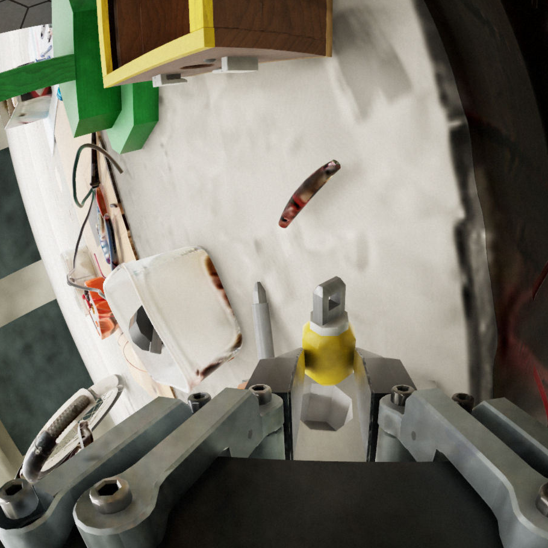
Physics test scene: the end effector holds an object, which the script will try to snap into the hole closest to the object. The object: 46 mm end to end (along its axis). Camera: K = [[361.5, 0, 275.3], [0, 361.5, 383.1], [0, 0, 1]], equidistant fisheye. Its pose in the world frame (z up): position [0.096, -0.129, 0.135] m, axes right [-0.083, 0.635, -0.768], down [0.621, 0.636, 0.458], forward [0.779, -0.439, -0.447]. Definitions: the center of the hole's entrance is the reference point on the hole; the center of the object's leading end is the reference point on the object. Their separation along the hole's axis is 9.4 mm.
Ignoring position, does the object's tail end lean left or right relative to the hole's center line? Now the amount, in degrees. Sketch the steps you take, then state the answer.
Leading end at [327, 377]
30 mm back along its center line: [329, 319]
If it were straight, that would be at [338, 321]
The difference has a component of 9.4 px left
At about 2.73 px/mm, that's 9.4 / 2.73 = 3.4 mm
Its tail end leans asin(3.4 / 30) = 7° that way, so its leading end points right
=> 7° left
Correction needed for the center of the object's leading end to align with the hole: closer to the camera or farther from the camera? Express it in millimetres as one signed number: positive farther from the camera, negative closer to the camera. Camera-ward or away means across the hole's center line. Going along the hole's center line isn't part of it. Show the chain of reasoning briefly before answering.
Leading end at [327, 377], hole at [323, 406]
Gap along the axis ≈ 9.4 mm
Pushed straight in, it lands at [324, 392]
Its miss has a component of 14.1 px farther from the camera
Scale that way ≈ 1.74 px/mm
Offset = 14.1 / 1.74 = 8.1 mm
=> -8.1
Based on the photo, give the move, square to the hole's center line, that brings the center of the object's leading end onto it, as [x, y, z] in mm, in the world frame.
[-0.4, 5.3, 6.2]
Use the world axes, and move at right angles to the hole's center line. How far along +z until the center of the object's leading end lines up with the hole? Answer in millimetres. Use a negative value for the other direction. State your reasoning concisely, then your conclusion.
Move right ≈ 0.6 mm, along [-0.07, 0.80, -0.59]
Move farther from the camera ≈ -8.1 mm, along [0.05, -0.59, -0.81]
z: 0.6 × -0.59 + -8.1 × -0.81 = 6.2 mm
=> 6.2
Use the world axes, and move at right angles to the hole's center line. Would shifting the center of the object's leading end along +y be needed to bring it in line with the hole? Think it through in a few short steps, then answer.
Move right ≈ 0.6 mm, along [-0.07, 0.80, -0.59]
Move farther from the camera ≈ -8.1 mm, along [0.05, -0.59, -0.81]
y: 0.6 × 0.8 + -8.1 × -0.59 = 5.3 mm
=> yes
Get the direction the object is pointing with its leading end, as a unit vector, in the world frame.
[0.98, 0.17, -0.07]
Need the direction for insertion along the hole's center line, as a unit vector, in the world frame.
[1.00, 0.08, 0.00]
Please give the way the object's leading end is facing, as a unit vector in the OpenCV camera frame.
[0.08, 0.69, 0.72]
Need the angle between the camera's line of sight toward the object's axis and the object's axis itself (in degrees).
45
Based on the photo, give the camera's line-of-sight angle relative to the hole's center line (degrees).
40
